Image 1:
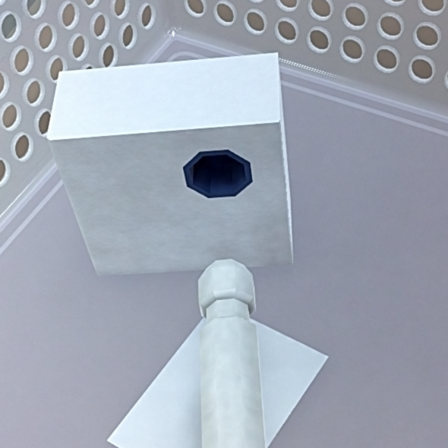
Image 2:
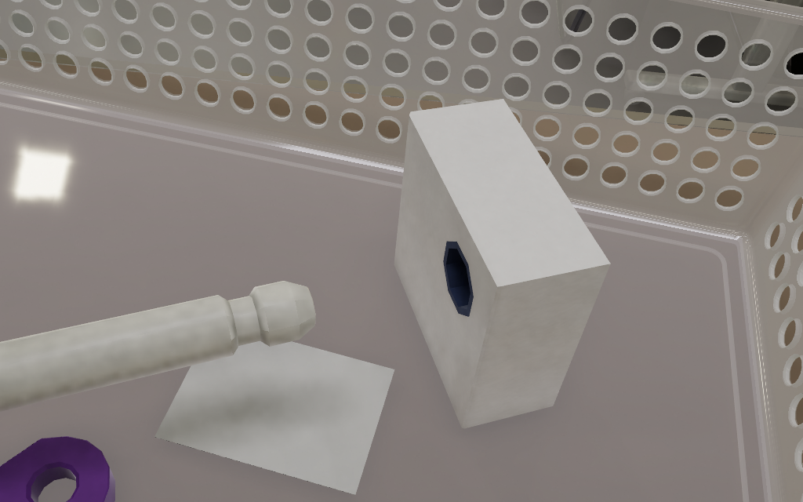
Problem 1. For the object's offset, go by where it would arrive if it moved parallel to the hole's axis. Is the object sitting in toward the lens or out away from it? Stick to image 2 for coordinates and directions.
in
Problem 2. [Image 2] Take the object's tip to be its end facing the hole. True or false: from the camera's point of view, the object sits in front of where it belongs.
True
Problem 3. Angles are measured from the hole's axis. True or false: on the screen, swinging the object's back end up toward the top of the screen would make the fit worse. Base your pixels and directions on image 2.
False
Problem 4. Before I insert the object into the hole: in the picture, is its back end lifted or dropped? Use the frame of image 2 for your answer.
Dropped
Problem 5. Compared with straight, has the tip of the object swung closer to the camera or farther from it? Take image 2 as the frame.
farther
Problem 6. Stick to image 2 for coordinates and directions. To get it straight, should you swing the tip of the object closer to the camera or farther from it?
closer
